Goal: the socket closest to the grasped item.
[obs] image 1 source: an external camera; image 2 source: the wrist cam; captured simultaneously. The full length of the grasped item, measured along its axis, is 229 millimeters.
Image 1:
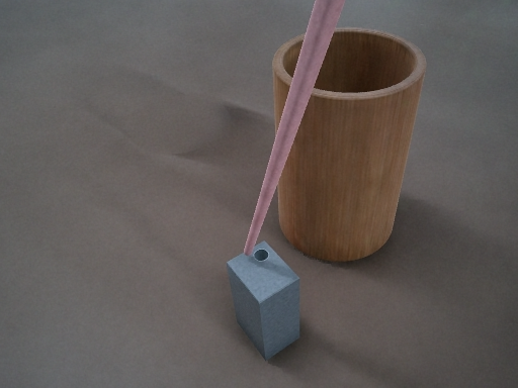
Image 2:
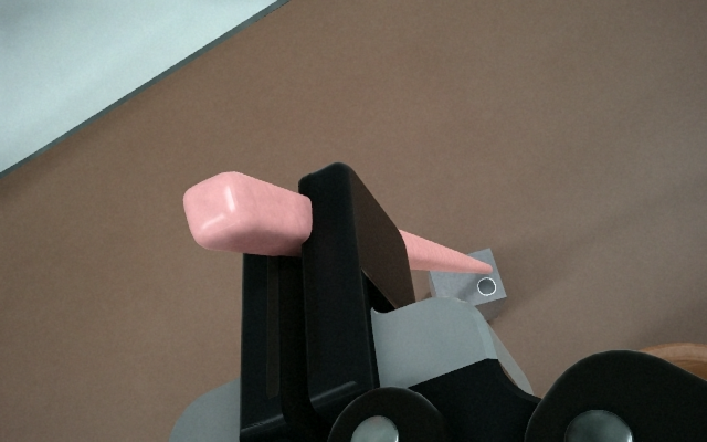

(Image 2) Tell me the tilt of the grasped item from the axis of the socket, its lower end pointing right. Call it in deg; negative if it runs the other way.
11.5
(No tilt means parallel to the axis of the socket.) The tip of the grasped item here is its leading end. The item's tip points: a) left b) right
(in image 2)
b
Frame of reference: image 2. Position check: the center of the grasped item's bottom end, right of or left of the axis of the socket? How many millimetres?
1 mm right
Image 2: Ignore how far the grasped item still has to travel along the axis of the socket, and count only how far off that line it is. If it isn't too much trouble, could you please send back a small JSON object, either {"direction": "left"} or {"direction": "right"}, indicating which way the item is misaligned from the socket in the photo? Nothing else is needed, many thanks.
{"direction": "right"}
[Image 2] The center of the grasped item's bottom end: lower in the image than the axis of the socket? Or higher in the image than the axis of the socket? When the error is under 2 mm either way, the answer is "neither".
Higher
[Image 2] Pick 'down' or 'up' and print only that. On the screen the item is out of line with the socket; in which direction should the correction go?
down
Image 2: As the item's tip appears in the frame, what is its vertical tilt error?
Tip tilted up
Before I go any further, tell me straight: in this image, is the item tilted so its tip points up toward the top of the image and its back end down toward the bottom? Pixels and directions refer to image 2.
Yes
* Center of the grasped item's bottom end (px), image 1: [247, 254]
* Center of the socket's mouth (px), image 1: [261, 254]
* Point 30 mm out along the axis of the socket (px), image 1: [257, 215]
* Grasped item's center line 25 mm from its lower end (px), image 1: [256, 226]
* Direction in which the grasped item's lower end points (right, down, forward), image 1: [-0.19, 0.63, 0.76]
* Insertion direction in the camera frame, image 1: [0.06, 0.72, 0.69]
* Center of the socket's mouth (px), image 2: [486, 286]
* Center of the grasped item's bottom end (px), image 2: [488, 269]
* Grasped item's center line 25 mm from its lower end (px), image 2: [480, 267]
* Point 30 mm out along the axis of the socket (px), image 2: [491, 271]
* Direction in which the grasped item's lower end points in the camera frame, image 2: [0.33, 0.10, 0.94]
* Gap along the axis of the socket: 3 mm
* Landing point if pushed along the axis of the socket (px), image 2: [488, 270]
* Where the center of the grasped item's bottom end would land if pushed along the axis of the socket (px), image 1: [247, 257]
